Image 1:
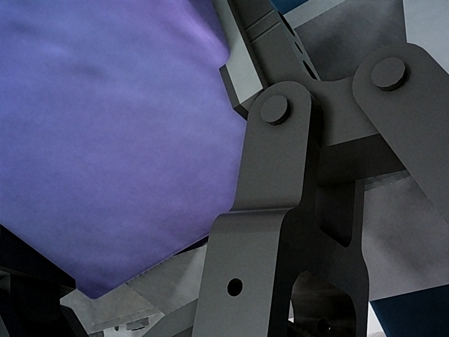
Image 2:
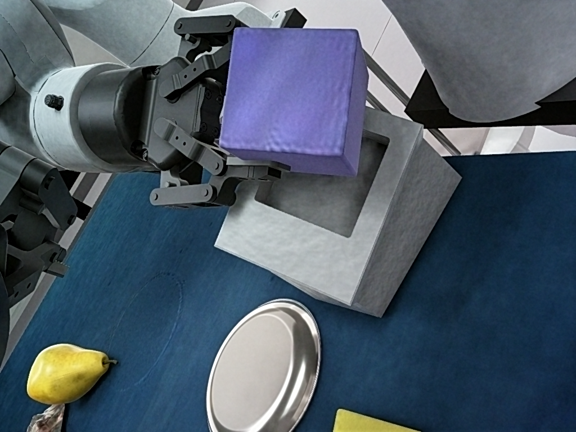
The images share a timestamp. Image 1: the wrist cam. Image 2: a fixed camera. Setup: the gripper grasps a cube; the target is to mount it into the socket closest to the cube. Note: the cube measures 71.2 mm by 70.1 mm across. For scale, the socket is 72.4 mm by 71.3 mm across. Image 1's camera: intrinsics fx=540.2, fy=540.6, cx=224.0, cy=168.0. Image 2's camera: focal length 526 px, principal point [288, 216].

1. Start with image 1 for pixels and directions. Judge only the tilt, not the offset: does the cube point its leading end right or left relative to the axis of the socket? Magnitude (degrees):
Left, 1°

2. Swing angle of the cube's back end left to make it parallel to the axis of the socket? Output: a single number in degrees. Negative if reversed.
1

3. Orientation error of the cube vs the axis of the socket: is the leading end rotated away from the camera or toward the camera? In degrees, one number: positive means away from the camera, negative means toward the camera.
0

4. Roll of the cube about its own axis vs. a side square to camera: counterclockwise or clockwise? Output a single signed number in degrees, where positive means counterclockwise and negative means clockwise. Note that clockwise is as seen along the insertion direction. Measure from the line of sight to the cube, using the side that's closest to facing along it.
-23

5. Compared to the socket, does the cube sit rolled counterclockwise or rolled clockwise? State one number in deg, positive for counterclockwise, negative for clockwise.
15

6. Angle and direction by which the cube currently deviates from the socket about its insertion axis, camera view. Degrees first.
15° counterclockwise
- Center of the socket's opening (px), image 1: [288, 89]
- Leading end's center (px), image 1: [199, 161]
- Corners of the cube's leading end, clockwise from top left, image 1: [125, 154], [284, 46], [322, 173], [92, 305]
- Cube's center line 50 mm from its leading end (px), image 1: [75, 30]
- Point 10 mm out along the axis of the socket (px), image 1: [268, 64]
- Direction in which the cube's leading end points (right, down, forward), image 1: [0.59, 0.65, 0.48]
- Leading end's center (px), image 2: [311, 122]
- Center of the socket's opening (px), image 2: [320, 170]
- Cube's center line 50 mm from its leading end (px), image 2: [295, 100]
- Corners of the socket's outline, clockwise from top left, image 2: [291, 104], [390, 138], [350, 239], [253, 200]
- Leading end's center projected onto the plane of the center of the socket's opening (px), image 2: [311, 122]
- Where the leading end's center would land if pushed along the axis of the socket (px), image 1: [201, 164]
